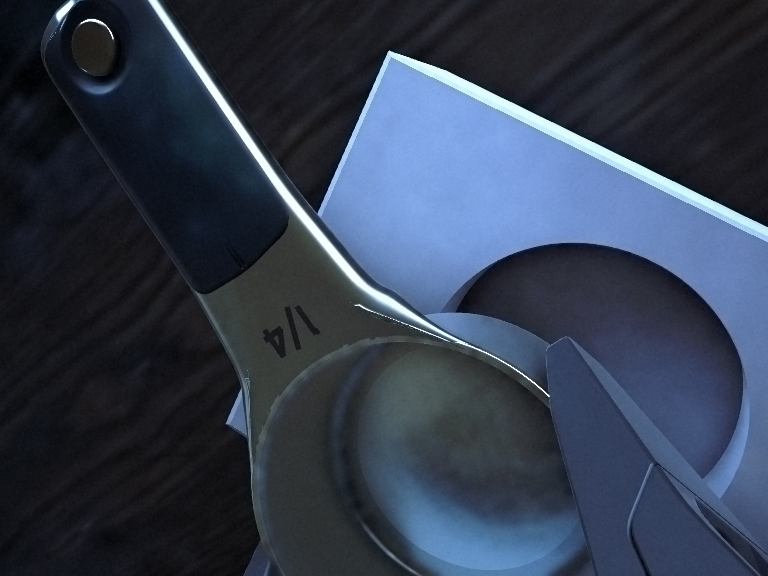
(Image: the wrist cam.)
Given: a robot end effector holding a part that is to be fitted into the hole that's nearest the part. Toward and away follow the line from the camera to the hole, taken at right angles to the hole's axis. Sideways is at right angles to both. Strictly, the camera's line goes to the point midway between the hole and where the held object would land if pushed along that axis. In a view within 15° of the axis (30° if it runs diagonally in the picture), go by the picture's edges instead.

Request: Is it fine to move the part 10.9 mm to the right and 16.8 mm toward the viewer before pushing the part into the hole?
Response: No. Tilt the part's tail end 4° toward the viewer, pivoting on its leading end. Then make that move, and guide it straight in.
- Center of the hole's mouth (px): (572, 404)
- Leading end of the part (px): (468, 456)
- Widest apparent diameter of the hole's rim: 336 px
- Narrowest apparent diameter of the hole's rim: 308 px
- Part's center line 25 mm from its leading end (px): (420, 520)
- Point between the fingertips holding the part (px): (418, 454)
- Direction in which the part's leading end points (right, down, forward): [0.39, -0.21, 0.90]
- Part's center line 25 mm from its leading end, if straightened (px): (428, 512)
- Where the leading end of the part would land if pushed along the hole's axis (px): (476, 445)
